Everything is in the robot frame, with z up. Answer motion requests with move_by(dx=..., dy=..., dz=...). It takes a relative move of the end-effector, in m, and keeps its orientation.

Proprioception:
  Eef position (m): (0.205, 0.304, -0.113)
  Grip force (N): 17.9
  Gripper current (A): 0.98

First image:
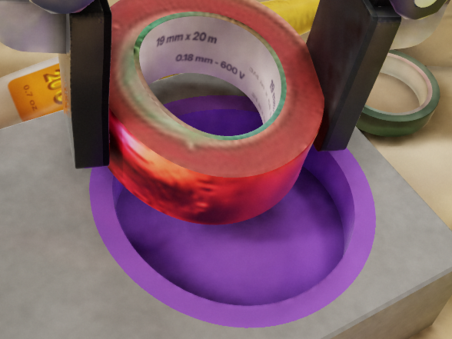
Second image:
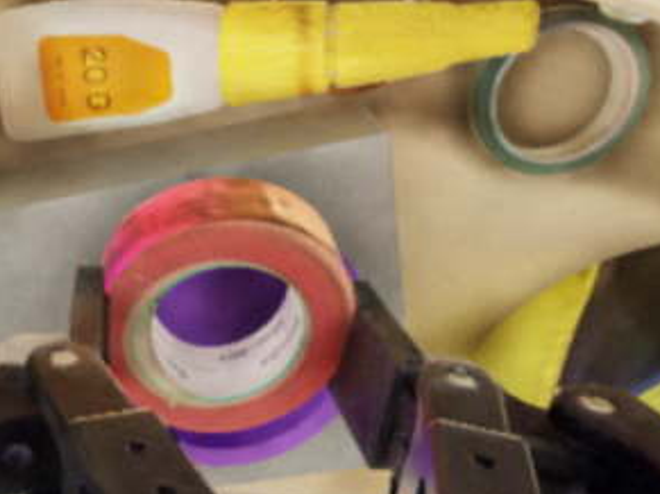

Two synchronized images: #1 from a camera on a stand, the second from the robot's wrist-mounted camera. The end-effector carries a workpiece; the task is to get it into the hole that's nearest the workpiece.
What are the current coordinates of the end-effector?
(0.205, 0.304, -0.113)
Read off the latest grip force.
17.9 N
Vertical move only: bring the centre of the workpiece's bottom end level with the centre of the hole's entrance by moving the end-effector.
move_by(dx=0.000, dy=0.000, dz=-0.005)
